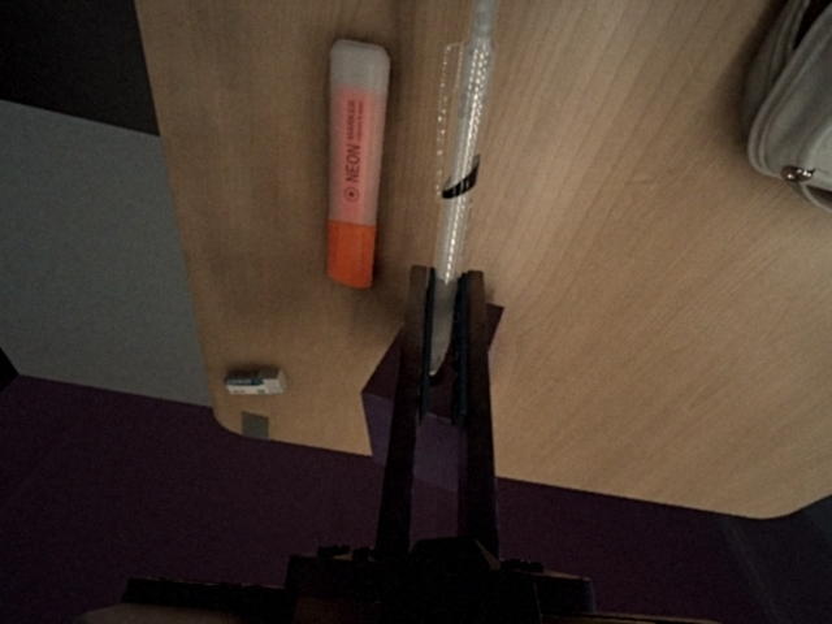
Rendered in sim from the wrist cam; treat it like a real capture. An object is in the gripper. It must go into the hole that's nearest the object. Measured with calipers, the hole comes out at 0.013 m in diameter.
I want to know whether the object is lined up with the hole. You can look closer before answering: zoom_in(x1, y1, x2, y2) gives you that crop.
zoom_in(360, 280, 490, 410)
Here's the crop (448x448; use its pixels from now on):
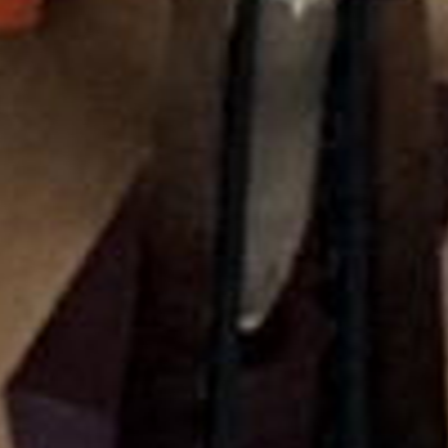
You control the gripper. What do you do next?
Swing the object's rear end 5 degrees left and 3 degrees away from the camera, pivoting on its leading end. Then guide it straight in.
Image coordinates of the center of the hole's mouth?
(246, 330)
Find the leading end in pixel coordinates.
(246, 318)
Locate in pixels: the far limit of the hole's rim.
(246, 295)
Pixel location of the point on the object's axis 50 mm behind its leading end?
(285, 47)
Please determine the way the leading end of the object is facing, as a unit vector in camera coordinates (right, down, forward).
[-0.06, 0.72, 0.69]
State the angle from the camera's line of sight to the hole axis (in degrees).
40 degrees
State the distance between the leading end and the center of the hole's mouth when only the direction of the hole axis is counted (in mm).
1.9 mm
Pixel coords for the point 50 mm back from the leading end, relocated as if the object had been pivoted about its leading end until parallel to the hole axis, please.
(248, 31)
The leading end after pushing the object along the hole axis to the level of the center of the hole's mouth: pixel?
(246, 327)
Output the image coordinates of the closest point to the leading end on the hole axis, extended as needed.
(246, 321)
